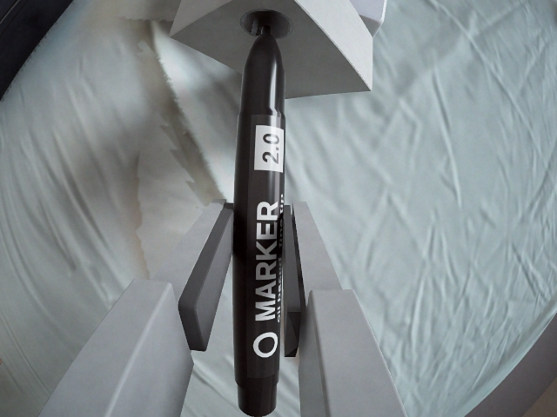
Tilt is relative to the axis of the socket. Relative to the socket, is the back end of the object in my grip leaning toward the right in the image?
Yes
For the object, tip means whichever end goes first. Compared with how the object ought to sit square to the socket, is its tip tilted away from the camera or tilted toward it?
Away from the camera
